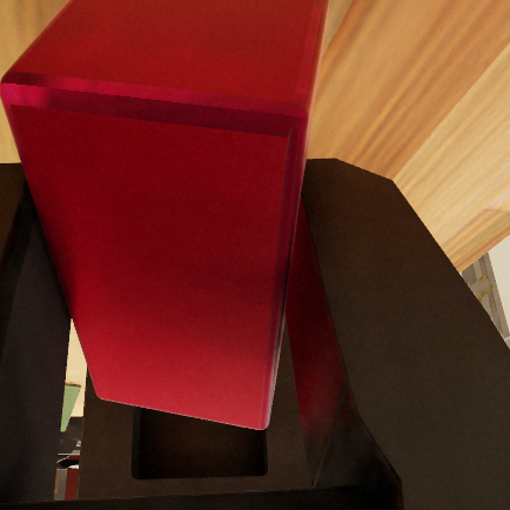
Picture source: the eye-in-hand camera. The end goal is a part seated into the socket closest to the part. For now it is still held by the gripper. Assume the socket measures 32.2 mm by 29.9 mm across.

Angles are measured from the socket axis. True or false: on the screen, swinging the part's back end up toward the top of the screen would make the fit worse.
True
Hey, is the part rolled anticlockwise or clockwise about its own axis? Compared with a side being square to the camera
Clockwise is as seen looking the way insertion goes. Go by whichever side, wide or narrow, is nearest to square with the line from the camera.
clockwise
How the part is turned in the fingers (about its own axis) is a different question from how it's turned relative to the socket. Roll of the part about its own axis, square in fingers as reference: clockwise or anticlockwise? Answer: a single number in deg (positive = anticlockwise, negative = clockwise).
-15
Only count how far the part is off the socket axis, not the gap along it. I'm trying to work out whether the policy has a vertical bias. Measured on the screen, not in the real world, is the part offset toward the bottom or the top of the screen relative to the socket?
Top
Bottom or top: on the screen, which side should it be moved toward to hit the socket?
bottom
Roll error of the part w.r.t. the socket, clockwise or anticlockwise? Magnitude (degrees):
clockwise, 13 degrees
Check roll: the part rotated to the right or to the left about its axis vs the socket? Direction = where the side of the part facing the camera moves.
left
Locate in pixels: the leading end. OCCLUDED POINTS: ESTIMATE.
(200, 338)
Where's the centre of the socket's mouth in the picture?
(198, 401)
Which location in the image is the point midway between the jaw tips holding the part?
(174, 220)
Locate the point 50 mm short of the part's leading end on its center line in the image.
(188, 102)
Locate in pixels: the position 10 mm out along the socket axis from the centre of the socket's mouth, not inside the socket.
(196, 392)
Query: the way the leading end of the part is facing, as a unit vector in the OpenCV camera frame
[0.01, 0.68, 0.73]
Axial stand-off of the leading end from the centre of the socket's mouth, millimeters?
Hard to tell when looking along the axis: probably 24 to 38 mm. A look from the side would settle it.
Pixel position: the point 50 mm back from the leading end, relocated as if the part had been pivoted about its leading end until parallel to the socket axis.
(181, 190)
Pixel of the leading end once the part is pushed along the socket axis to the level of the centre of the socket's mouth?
(206, 384)
